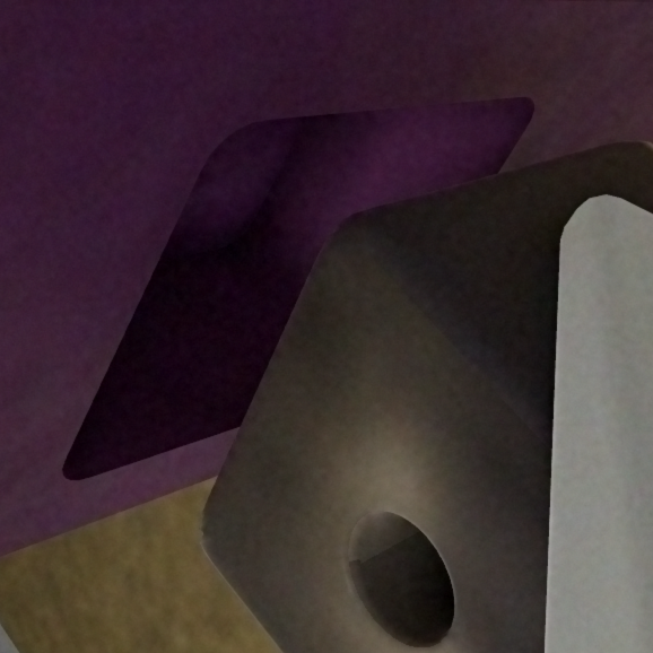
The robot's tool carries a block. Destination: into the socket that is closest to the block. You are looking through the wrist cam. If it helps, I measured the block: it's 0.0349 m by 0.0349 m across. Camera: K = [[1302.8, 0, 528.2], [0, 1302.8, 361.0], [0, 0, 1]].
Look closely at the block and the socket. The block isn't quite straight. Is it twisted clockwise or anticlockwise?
anticlockwise
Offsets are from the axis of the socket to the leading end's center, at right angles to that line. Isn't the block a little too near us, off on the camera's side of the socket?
Yes
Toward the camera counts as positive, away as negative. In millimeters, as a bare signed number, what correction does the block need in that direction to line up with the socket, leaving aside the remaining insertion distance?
-3.9
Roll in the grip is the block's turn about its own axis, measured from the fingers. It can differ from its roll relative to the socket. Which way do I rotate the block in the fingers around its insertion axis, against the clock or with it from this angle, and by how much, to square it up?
With the clock, 5°
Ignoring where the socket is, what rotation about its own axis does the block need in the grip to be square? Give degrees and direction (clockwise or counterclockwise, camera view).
5° clockwise
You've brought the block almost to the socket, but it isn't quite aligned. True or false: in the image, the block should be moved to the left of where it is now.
True
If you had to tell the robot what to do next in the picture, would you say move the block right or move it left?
I'd say move it left.
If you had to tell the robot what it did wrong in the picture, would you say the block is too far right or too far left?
I'd say it's too far right.
